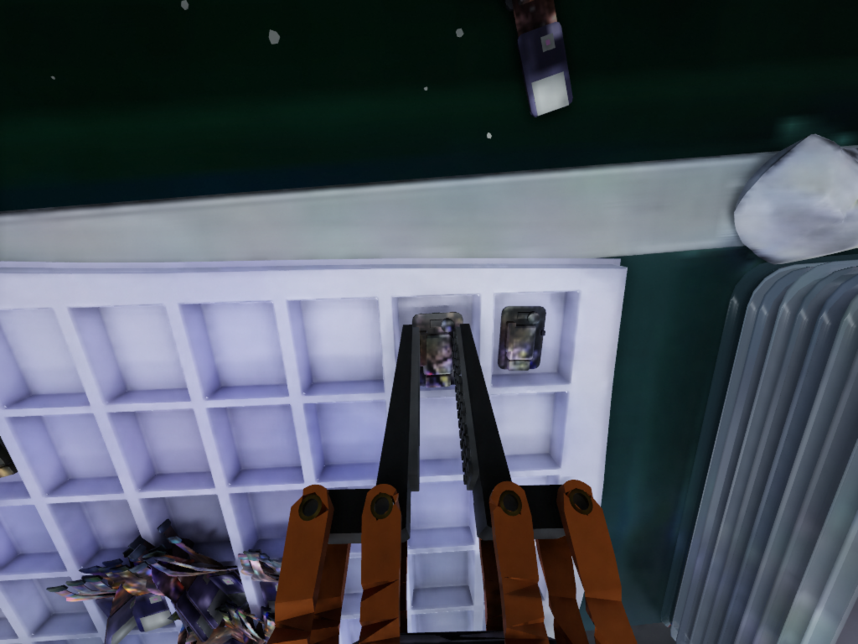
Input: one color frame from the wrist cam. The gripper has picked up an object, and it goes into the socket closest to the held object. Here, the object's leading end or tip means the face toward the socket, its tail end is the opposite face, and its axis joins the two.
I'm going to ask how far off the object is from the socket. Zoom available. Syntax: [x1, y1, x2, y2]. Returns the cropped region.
[310, 240, 510, 440]
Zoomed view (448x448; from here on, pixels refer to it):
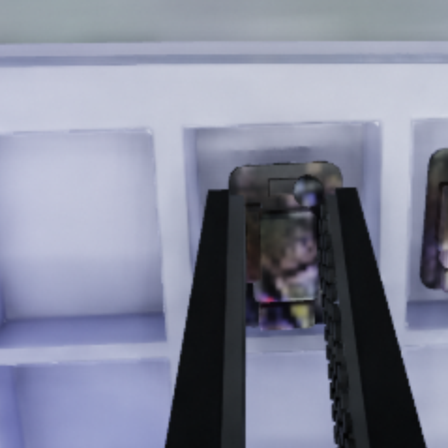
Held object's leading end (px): (287, 245)
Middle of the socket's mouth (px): (285, 234)
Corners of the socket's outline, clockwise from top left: (181, 126), (382, 120), (378, 331), (195, 340)
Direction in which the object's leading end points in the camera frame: [-0.04, -0.20, 0.98]
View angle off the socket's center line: 20.0°
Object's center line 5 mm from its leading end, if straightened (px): (289, 252)
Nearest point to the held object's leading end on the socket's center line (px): (287, 244)
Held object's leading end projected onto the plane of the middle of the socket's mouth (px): (285, 235)
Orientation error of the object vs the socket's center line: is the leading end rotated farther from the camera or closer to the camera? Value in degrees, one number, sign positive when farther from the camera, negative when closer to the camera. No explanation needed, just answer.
3.0
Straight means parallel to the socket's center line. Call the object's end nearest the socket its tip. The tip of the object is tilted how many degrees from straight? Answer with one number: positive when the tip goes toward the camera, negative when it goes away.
-3.0°
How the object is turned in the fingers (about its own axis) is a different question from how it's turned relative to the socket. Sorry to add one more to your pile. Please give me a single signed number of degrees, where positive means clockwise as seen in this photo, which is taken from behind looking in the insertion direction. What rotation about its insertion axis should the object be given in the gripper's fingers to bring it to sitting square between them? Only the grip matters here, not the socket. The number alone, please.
1.8
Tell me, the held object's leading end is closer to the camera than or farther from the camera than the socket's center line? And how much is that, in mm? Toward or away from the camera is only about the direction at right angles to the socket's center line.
Farther, 0.2 mm
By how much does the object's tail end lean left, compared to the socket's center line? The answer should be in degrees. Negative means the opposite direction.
-0.6
